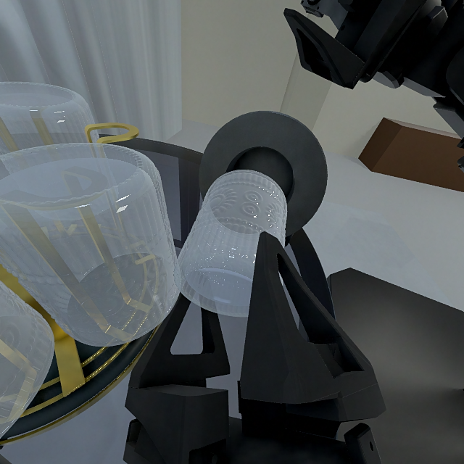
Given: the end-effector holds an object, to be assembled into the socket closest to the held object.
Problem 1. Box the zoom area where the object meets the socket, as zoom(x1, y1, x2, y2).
zoom(100, 130, 350, 380)
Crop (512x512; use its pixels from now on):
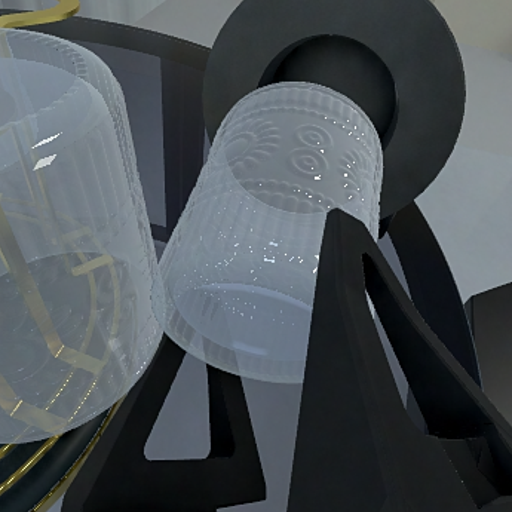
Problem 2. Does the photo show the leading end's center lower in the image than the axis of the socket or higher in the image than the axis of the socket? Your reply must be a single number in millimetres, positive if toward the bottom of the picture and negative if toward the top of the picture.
14
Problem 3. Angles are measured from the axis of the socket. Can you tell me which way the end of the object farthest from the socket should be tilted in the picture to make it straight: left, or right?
Left
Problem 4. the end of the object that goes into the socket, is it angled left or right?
left
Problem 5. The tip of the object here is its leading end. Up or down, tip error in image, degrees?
Up 19°
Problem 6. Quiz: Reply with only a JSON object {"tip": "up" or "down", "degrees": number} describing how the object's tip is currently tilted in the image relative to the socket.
{"tip": "up", "degrees": 19}
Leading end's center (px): (297, 157)
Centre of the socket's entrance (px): (323, 113)
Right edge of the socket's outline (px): (398, 116)
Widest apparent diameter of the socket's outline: 147 px
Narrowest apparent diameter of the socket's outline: 144 px
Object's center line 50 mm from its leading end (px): (279, 231)
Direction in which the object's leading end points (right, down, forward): [0.19, -0.68, 0.71]
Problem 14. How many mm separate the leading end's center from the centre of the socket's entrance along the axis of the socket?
Hard to tell when looking along the axis: roughly 42 to 66 mm. A side view would help.
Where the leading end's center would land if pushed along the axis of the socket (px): (312, 136)
